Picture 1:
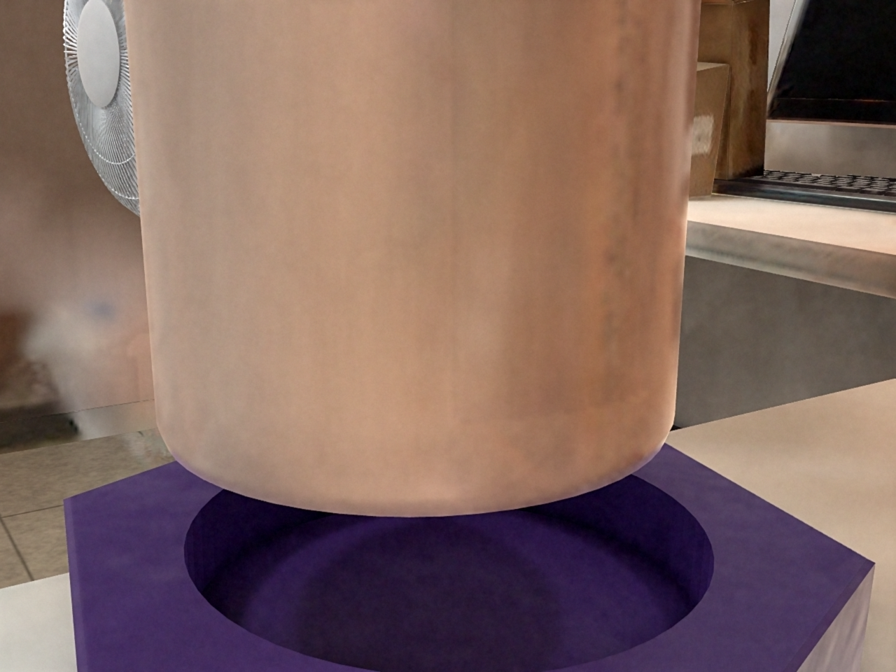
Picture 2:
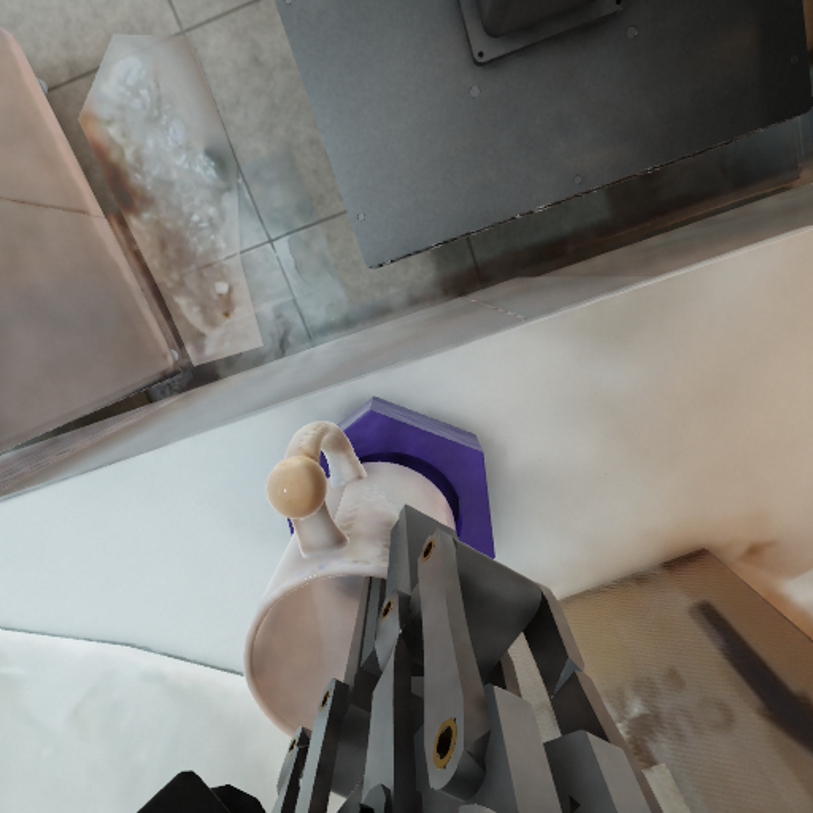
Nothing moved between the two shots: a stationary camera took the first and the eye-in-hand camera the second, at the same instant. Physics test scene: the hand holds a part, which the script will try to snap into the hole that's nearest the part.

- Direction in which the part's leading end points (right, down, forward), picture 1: [0.00, 0.97, 0.25]
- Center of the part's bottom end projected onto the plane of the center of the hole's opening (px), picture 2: [381, 514]
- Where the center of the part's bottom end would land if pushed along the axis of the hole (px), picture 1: [416, 517]
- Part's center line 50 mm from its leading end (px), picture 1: [415, 107]
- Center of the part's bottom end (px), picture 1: [417, 418]
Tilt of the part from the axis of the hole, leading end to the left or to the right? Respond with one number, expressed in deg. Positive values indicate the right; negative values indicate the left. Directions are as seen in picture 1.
1
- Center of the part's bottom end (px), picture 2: [379, 529]
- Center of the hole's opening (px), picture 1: [449, 526]
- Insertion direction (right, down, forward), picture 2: [0.00, -0.26, 0.96]
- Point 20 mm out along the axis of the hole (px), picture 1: [452, 412]
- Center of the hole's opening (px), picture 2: [389, 520]
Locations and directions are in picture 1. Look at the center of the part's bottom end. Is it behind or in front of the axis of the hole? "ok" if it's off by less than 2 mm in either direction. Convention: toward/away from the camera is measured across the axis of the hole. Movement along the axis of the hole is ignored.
Behind
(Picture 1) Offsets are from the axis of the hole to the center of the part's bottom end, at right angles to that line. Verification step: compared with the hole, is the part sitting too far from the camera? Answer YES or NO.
YES
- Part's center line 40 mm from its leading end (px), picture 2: [372, 573]
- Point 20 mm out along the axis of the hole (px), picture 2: [388, 538]
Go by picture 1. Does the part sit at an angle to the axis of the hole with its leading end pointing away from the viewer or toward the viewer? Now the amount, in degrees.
0°
